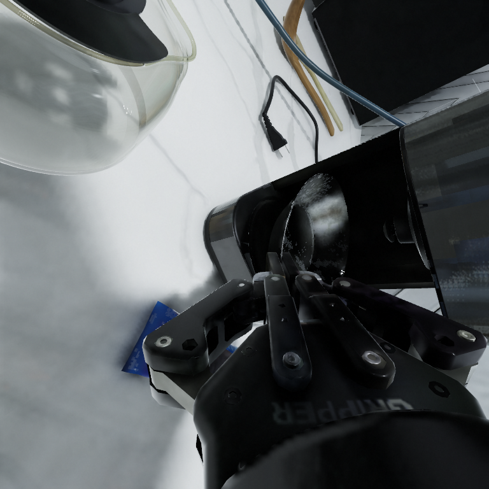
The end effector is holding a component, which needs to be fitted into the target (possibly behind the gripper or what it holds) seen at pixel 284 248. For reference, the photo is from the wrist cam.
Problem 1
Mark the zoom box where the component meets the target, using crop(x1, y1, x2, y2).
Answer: crop(170, 170, 380, 380)
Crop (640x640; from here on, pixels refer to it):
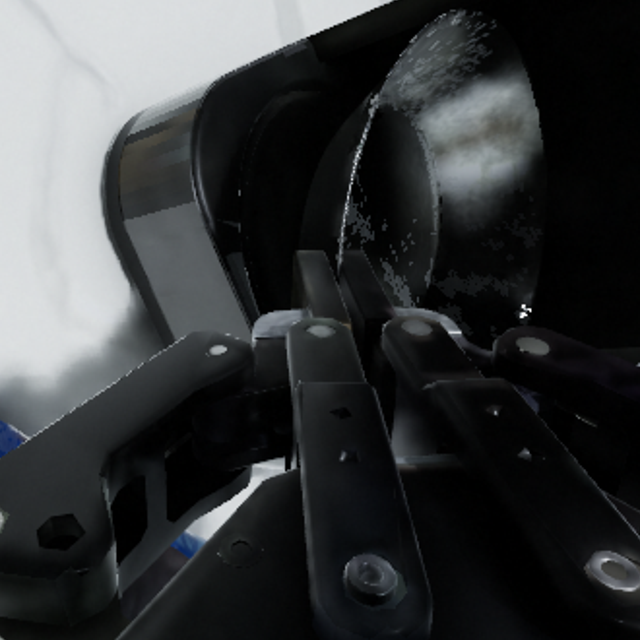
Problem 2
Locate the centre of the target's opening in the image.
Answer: [348, 239]
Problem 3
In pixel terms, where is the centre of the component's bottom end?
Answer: [377, 239]
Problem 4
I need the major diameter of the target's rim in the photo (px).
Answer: 331 px
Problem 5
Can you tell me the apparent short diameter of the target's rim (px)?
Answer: 179 px
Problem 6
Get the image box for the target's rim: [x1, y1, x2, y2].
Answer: [240, 80, 428, 406]
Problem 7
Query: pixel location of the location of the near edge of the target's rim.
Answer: [242, 258]
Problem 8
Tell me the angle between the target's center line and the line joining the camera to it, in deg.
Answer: 58°
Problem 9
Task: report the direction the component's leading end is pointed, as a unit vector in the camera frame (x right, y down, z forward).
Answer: [-0.73, -0.10, 0.68]
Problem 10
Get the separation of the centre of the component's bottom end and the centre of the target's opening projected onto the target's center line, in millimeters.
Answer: 23.4 mm
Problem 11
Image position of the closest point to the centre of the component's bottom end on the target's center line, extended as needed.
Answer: [406, 228]
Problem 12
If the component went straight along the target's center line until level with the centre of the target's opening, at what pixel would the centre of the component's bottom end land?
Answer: [317, 250]
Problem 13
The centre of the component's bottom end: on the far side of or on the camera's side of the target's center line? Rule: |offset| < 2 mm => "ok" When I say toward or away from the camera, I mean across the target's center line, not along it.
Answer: Camera's side
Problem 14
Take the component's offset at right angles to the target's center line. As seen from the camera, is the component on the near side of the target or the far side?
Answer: near
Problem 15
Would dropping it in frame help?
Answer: No
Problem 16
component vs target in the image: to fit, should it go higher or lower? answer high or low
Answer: high
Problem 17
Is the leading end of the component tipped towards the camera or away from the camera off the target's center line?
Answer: Away
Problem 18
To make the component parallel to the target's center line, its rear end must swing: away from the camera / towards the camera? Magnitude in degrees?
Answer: Away, 2°
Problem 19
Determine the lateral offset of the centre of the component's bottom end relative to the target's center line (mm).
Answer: 20.4 mm
